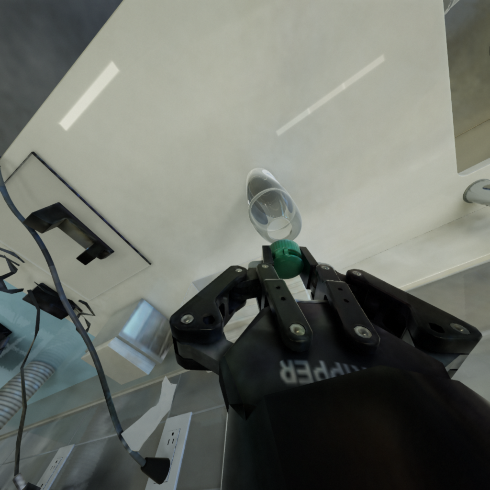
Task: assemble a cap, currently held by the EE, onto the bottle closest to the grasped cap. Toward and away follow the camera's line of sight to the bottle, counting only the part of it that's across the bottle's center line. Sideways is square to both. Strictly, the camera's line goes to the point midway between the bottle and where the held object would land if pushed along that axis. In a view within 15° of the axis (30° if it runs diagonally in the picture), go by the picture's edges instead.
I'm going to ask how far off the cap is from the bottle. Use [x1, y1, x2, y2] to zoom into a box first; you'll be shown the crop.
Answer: [220, 190, 320, 290]
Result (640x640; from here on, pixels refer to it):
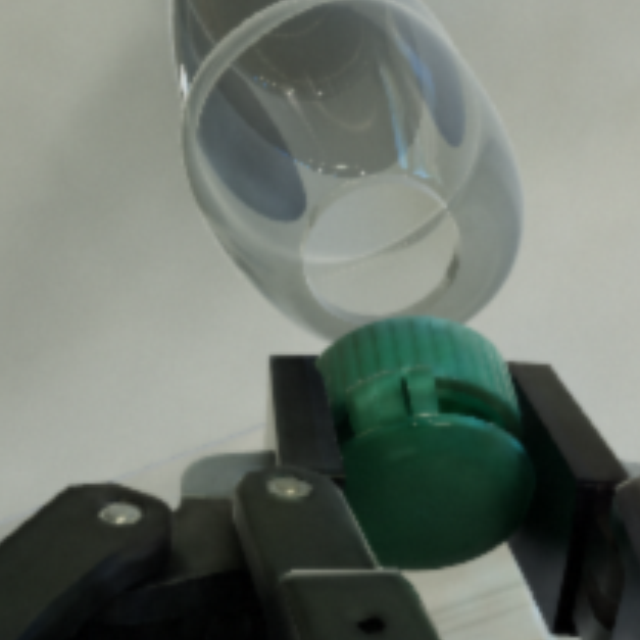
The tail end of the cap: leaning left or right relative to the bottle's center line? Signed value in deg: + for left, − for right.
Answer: 4.6
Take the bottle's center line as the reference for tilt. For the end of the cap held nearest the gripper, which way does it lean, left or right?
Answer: left
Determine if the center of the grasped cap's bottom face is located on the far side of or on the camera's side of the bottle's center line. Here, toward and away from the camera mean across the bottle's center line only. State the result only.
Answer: far side
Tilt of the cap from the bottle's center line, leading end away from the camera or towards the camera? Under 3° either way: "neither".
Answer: towards
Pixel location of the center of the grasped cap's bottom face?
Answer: [404, 396]
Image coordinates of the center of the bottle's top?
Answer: [377, 246]
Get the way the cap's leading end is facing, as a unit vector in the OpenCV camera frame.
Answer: [0.03, -0.63, 0.77]
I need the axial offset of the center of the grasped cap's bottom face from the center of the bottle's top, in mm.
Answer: 18.9 mm
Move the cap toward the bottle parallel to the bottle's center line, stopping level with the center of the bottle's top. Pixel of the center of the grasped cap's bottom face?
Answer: [384, 335]
